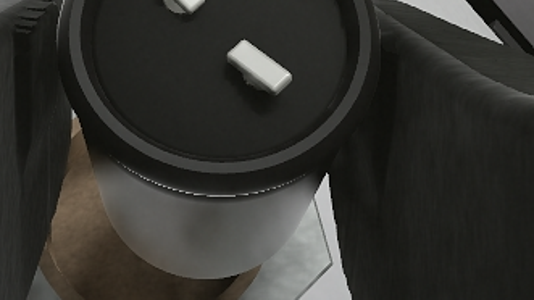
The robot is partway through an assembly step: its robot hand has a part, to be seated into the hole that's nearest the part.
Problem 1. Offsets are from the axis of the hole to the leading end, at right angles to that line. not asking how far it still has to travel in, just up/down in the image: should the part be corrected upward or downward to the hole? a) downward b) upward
a
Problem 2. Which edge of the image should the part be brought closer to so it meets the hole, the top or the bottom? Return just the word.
bottom
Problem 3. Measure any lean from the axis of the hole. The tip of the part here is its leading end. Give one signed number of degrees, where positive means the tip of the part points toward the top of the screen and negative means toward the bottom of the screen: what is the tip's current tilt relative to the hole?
-2
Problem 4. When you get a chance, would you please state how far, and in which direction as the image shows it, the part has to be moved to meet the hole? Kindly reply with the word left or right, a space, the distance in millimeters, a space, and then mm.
left 6.9 mm
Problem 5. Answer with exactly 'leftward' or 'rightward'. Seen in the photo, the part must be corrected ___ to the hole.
leftward
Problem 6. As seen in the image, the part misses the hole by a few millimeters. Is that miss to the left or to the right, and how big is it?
To the right, 6.9 mm
